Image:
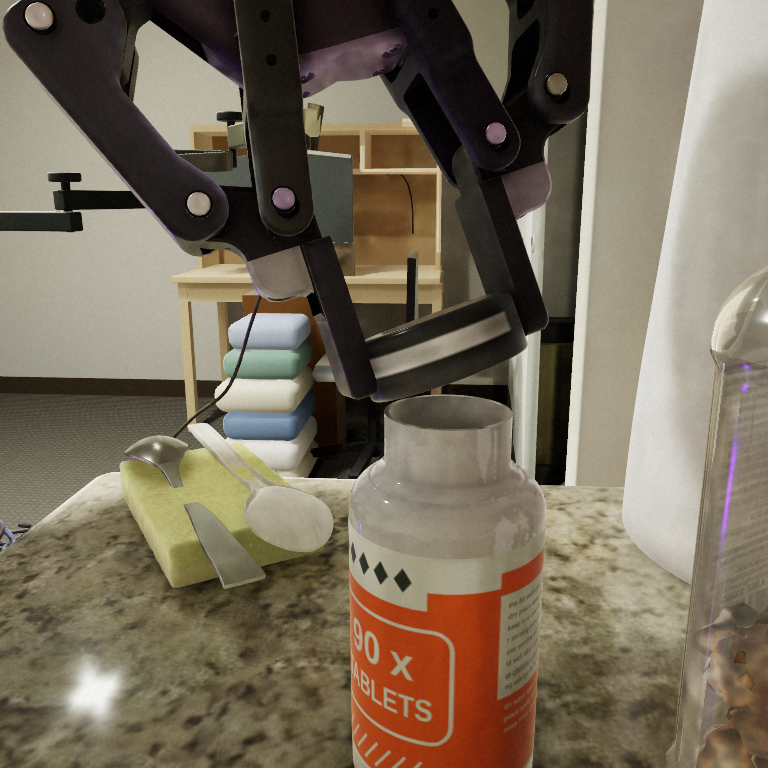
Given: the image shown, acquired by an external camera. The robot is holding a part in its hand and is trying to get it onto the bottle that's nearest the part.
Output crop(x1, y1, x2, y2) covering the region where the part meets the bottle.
crop(340, 240, 560, 460)
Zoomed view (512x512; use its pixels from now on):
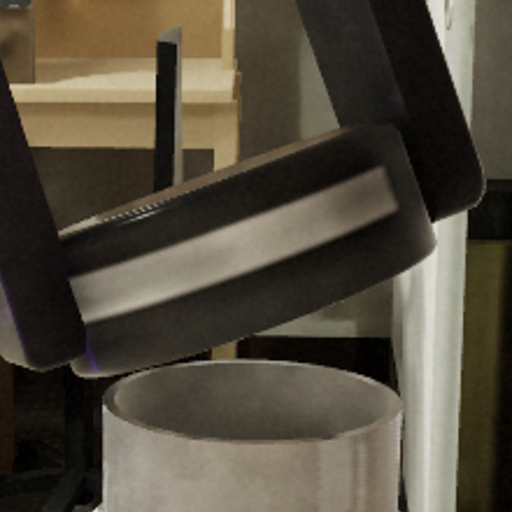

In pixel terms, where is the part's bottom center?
(254, 310)

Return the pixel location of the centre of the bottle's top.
(251, 398)

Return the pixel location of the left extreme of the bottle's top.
(102, 395)

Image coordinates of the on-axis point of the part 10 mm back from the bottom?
(222, 220)

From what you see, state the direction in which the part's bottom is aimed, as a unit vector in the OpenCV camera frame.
[0.34, 0.93, 0.09]

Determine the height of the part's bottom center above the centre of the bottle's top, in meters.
0.0098 m

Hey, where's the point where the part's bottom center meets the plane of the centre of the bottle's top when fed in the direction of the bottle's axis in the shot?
(253, 400)

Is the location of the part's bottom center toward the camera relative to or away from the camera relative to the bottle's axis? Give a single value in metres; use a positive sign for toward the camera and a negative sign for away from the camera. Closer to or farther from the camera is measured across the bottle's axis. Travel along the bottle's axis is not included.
0.0005

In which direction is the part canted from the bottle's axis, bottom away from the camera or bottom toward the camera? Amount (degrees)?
Toward, 7°

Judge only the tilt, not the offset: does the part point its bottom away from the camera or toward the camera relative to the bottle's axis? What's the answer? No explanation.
Toward

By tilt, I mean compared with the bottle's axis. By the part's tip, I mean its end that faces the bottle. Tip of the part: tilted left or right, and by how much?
Right by 21°

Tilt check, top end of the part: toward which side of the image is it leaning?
Left
